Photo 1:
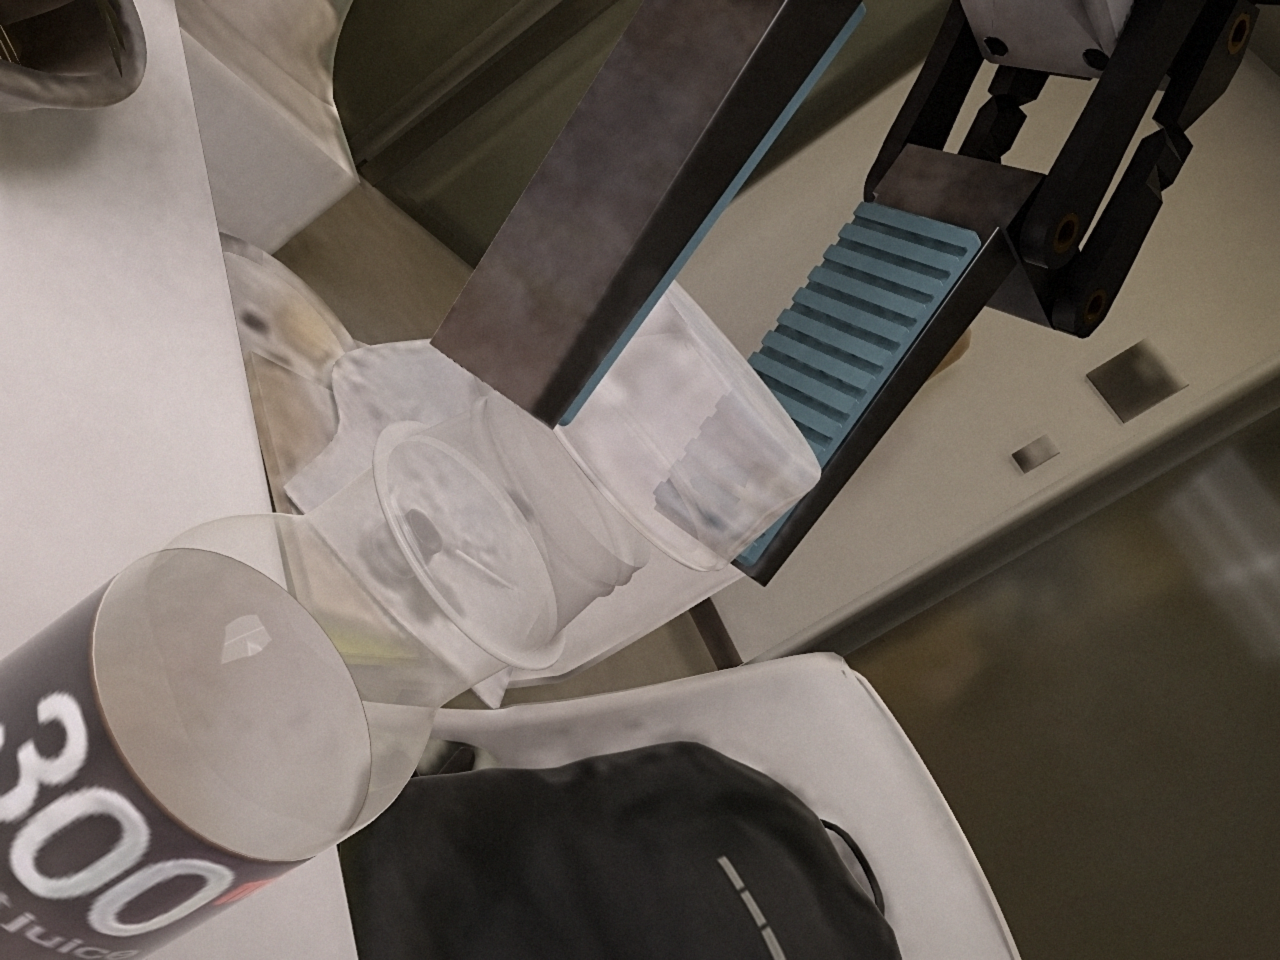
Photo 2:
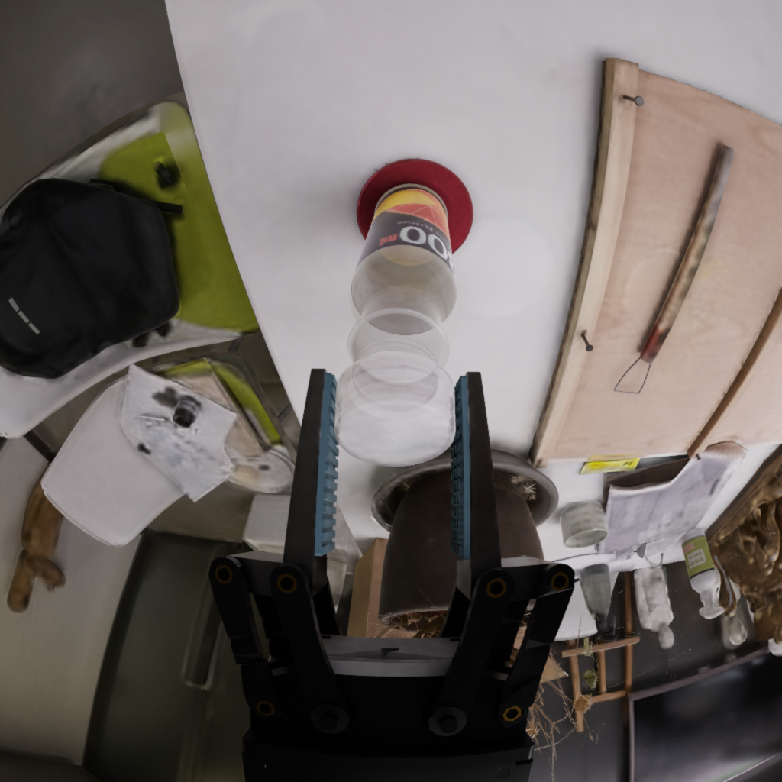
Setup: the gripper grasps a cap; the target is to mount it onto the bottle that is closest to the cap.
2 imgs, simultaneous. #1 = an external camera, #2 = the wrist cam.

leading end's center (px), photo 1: (619, 453)
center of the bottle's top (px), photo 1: (567, 481)
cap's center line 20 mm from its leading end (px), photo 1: (731, 360)
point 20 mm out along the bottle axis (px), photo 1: (683, 403)
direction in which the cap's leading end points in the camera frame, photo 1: [-0.75, 0.62, 0.23]
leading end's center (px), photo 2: (395, 391)
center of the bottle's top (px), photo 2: (395, 378)
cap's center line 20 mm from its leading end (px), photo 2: (395, 438)
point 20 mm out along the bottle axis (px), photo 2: (391, 418)
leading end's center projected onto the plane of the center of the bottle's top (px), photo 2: (396, 375)
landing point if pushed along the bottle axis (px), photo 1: (568, 487)
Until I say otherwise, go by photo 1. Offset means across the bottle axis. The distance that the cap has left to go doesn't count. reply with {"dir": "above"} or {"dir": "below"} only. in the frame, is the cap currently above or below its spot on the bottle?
{"dir": "below"}
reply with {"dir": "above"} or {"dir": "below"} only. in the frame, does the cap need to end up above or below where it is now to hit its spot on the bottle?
{"dir": "above"}
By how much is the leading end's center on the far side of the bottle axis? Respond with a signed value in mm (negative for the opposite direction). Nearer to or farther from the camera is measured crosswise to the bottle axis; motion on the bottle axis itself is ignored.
-1
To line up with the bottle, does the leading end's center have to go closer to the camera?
no
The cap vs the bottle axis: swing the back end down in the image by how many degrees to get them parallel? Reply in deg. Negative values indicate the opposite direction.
6
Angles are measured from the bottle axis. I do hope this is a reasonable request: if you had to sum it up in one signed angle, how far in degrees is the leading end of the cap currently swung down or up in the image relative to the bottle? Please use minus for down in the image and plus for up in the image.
-6°
